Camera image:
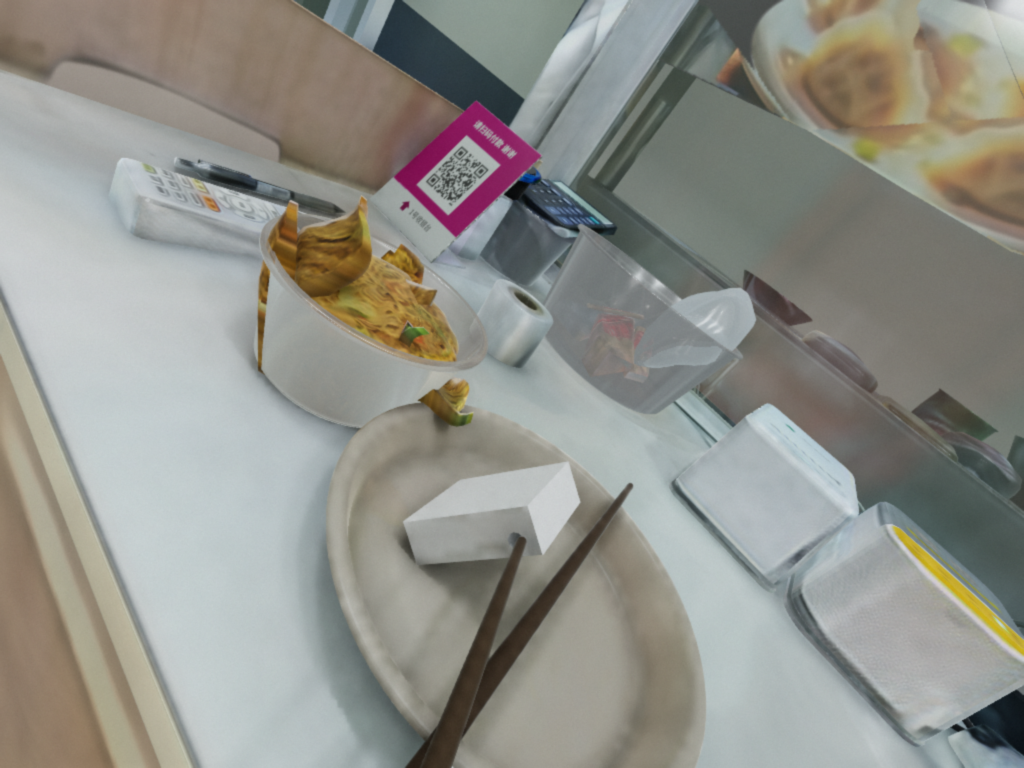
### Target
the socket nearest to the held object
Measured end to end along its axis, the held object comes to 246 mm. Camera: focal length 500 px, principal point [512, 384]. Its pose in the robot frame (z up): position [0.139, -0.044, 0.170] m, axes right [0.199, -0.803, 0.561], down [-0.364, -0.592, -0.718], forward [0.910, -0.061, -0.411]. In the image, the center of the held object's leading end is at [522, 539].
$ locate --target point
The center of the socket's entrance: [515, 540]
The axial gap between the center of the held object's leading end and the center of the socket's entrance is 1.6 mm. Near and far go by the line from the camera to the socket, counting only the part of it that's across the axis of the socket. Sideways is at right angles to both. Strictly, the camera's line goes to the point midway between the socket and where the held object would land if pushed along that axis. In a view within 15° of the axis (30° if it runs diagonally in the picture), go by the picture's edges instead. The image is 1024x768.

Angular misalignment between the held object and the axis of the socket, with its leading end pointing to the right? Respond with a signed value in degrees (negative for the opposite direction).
-10

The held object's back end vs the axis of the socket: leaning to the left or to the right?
right

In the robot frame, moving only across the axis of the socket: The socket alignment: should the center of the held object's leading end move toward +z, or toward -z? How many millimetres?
-z, 3.9 mm

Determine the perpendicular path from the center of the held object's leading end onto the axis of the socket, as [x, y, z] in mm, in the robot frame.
[0.4, 1.3, -3.9]

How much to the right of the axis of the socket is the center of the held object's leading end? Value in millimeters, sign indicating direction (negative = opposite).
1.5

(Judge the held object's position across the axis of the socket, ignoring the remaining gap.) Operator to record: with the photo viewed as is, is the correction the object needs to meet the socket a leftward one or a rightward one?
Leftward

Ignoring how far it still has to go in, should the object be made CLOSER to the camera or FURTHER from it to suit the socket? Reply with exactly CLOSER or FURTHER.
FURTHER

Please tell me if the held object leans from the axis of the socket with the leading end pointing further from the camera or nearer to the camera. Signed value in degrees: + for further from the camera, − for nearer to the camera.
7

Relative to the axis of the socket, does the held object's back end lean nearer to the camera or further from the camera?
nearer

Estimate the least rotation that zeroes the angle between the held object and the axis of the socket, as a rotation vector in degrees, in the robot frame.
[-2, -7, -9]

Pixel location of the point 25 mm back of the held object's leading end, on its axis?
[508, 576]

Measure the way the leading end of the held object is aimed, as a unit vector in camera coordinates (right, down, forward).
[0.21, -0.20, 0.96]

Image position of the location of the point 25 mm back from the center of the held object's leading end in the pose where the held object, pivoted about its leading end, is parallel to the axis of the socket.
[493, 574]

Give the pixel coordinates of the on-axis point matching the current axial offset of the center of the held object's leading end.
[514, 542]

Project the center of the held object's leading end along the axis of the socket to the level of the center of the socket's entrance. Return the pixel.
[524, 537]

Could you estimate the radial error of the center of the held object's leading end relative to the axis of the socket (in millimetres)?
4.1 mm
